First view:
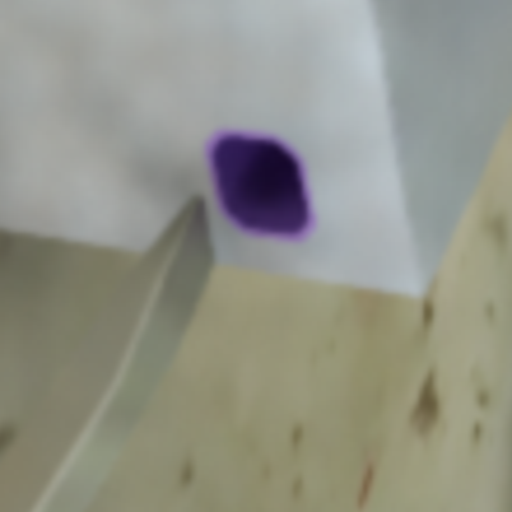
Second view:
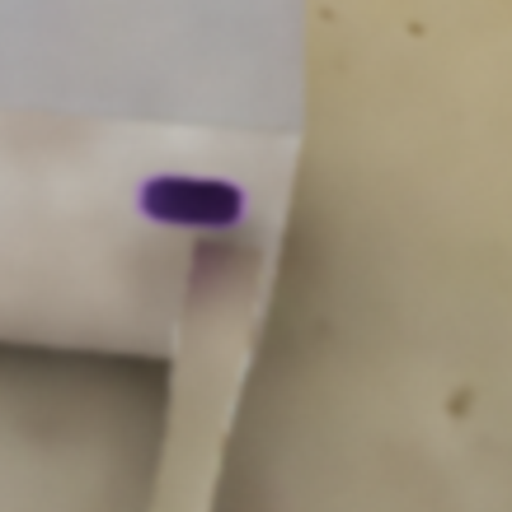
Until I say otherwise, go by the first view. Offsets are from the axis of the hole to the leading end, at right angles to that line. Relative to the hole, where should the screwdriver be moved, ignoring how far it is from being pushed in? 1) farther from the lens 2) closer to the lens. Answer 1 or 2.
2
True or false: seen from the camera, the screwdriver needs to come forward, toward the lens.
True
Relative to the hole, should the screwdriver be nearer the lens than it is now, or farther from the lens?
Nearer
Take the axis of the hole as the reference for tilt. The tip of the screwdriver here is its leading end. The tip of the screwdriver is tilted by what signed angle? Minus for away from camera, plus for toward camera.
-5°
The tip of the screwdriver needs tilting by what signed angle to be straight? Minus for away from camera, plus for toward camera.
+5°
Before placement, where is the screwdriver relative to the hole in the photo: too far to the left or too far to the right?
It's too far to the left.
